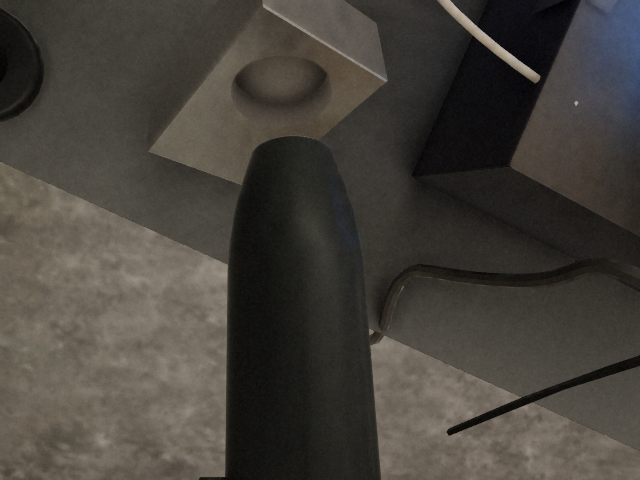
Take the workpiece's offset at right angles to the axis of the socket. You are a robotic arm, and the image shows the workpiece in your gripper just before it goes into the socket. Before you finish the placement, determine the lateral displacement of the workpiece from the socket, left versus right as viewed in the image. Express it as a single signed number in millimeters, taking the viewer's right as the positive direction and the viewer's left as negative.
+2 mm
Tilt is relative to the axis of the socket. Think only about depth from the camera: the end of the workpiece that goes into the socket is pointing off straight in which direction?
Toward the camera
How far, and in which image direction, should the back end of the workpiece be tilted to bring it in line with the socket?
2° to the right
